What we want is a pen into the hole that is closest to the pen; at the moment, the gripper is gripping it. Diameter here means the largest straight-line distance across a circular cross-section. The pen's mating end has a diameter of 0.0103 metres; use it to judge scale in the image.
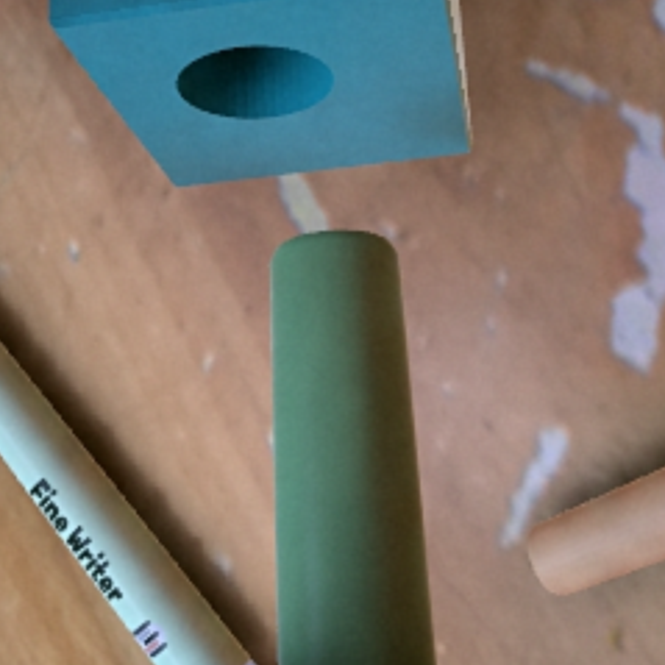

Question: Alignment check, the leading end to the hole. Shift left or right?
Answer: left

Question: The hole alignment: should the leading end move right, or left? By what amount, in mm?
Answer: left, 5 mm

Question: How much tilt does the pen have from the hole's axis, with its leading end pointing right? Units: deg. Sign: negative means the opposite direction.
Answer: 0

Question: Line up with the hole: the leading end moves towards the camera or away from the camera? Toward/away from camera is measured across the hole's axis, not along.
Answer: towards

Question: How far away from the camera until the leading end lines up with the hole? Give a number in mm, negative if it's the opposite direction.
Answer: -2

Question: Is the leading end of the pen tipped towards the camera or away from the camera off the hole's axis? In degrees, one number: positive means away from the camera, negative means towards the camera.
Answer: 1
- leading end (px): (333, 248)
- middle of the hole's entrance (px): (255, 84)
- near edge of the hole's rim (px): (251, 45)
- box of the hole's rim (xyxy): [176, 45, 334, 118]
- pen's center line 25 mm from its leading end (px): (353, 600)
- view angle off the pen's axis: 69°
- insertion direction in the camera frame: [-0.05, -0.96, 0.28]
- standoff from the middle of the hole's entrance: 12 mm
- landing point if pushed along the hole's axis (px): (324, 92)
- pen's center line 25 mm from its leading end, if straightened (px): (354, 600)
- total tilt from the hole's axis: 1°
